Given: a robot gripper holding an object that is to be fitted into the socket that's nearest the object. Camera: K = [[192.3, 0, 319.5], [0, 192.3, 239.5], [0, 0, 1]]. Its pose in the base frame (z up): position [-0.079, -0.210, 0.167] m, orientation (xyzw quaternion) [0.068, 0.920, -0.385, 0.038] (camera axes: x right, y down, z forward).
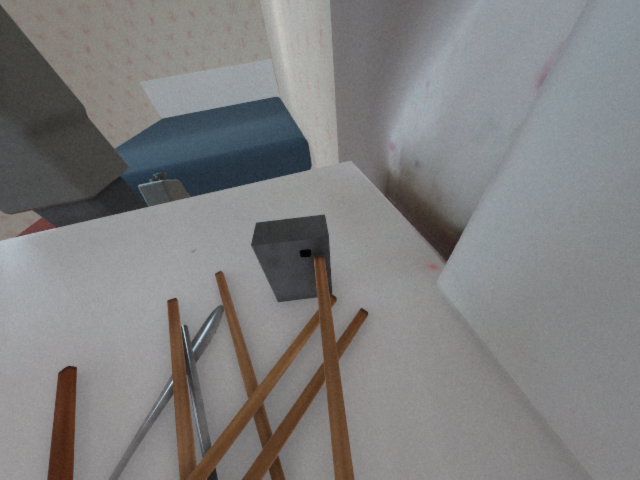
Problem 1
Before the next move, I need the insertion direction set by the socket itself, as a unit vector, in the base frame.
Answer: [0.00, -1.00, 0.00]
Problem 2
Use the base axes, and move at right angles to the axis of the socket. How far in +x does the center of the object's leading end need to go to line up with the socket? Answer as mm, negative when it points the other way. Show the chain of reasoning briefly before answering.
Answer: Move right ≈ -9.4 mm, along [-1.00, 0.00, -0.09]
Move away from the camera ≈ -1.9 mm, along [0.09, 0.00, -1.00]
x: -9.4 × -1.0 + -1.9 × 0.09 = 9.2 mm
Answer: +9.2
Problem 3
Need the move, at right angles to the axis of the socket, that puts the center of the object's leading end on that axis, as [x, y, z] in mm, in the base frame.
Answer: [9.1, 0.0, 2.7]
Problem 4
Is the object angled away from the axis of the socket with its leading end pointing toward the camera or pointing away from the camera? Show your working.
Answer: If it were straight, the object would be seen about 50° from end-on
It's seen about 58° from end-on
Its tail end leans 58 - 50 = 8° away from the camera, so its leading end points toward the camera
Answer: toward
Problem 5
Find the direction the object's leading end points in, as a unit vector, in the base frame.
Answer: [-0.01, -0.99, 0.15]
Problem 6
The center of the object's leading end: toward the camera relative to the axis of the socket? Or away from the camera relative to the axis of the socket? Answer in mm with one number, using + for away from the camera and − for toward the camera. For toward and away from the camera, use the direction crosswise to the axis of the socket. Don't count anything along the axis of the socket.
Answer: +1.9
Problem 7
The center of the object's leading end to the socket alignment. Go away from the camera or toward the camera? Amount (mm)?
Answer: 1.9 mm toward
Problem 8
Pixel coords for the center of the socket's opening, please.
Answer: (305, 253)
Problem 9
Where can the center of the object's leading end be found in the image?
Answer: (319, 257)
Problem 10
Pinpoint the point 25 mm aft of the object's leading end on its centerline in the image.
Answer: (322, 290)
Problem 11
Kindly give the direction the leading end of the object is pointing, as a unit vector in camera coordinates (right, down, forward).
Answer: [-0.10, -0.79, 0.60]
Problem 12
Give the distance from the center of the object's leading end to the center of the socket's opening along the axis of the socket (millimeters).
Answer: 3.4
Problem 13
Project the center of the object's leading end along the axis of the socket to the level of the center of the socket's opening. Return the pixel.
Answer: (318, 254)
